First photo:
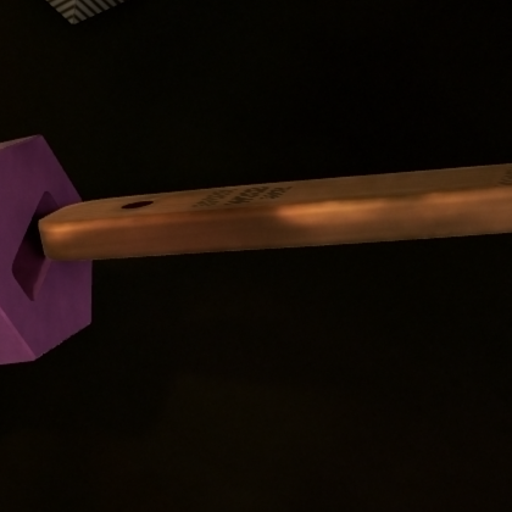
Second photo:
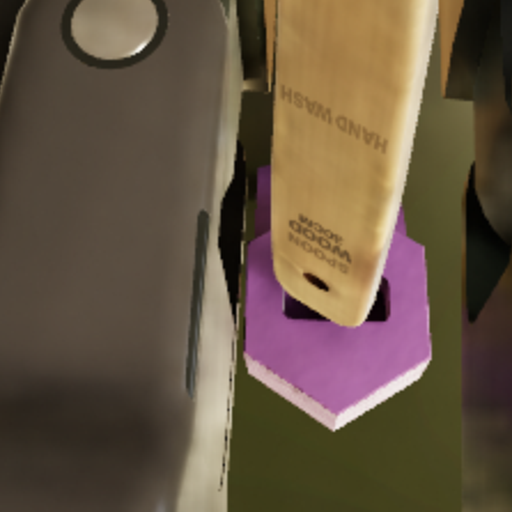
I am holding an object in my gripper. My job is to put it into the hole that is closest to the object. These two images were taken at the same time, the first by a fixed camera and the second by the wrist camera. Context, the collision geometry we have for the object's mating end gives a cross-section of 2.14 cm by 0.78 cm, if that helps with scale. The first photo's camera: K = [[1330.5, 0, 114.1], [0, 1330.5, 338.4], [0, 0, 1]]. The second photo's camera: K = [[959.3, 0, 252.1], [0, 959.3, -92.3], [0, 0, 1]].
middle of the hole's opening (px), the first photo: (39, 244)
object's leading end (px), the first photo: (49, 232)
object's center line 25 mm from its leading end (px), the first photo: (165, 220)
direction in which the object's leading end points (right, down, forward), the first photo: [-0.89, 0.05, 0.45]
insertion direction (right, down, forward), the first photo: [-0.86, 0.10, 0.49]
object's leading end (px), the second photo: (322, 296)
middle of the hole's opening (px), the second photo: (336, 297)
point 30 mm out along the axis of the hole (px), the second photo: (340, 261)
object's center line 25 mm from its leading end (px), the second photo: (325, 257)
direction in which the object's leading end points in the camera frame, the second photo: [0.03, 0.62, 0.78]
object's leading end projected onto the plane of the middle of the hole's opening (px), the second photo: (322, 298)
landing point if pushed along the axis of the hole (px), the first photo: (43, 233)

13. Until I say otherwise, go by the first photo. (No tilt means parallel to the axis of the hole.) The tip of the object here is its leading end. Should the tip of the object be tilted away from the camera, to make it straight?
Yes

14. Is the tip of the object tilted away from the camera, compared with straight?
No

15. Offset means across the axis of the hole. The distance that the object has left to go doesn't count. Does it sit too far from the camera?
Yes.

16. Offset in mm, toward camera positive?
-2.1 mm

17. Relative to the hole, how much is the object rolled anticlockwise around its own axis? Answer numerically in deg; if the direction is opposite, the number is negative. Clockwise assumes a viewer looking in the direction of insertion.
-29

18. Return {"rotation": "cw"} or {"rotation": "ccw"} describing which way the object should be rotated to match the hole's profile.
{"rotation": "ccw"}

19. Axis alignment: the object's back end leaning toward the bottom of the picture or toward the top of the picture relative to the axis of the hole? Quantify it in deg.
3 deg down
